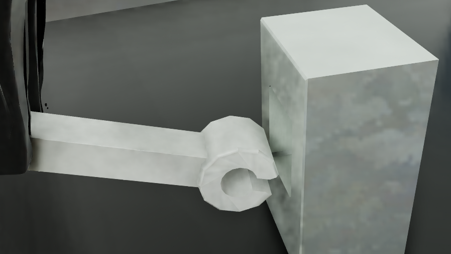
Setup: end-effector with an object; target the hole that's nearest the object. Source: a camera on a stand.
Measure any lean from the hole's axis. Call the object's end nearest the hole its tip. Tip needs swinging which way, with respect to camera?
Toward the camera.
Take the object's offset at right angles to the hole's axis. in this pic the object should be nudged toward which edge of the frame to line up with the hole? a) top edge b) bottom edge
a
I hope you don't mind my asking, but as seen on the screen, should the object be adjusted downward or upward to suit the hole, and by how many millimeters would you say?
Upward, 8.3 mm
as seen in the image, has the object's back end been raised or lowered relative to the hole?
it's been raised.
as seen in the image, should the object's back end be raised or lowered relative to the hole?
it should be lowered.
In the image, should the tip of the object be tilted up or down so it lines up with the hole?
up
